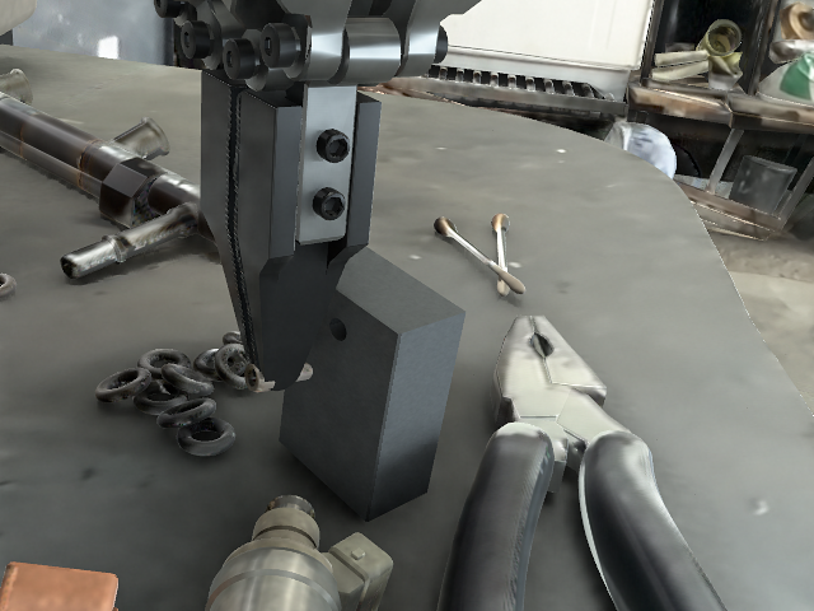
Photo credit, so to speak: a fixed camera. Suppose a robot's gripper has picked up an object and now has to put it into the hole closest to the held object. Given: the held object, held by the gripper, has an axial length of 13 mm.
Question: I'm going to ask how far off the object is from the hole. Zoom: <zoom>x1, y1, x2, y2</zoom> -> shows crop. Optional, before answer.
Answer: <zoom>170, 210, 420, 460</zoom>
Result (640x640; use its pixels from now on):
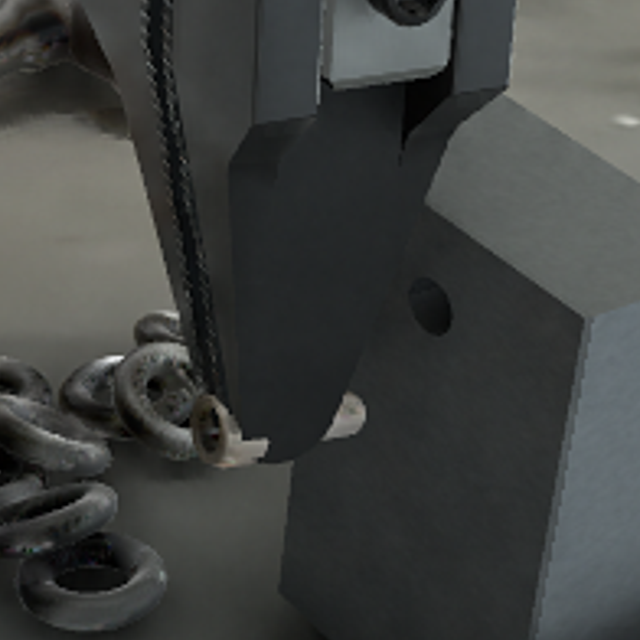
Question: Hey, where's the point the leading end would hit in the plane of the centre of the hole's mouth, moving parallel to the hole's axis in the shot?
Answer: [497, 363]
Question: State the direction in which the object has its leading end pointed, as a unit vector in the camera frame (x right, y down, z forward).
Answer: [0.77, -0.05, 0.63]
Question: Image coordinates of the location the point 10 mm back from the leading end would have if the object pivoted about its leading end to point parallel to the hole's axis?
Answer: [252, 447]
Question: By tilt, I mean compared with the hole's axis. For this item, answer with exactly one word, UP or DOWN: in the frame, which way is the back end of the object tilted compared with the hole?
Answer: UP
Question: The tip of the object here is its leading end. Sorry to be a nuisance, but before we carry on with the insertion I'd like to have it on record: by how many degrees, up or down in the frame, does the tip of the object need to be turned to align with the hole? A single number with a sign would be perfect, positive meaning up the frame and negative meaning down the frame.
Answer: +10°
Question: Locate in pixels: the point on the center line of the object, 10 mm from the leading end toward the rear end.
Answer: [247, 424]
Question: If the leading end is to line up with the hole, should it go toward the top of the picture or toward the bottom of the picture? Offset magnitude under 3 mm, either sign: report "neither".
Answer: Up
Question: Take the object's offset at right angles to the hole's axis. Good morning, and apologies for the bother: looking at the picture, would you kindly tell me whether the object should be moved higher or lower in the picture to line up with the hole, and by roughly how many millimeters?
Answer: Higher, by 6.3 mm
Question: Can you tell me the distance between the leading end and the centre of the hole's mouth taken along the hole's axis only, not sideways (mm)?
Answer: 14.8
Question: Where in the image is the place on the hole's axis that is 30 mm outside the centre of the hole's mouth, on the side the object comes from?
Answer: [129, 401]
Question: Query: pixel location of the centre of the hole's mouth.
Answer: [430, 306]
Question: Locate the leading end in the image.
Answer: [356, 411]
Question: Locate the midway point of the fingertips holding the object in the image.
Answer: [264, 480]
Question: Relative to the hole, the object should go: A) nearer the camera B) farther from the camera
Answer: B
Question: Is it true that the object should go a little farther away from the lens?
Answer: Yes
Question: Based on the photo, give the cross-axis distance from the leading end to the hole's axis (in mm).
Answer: 9.1
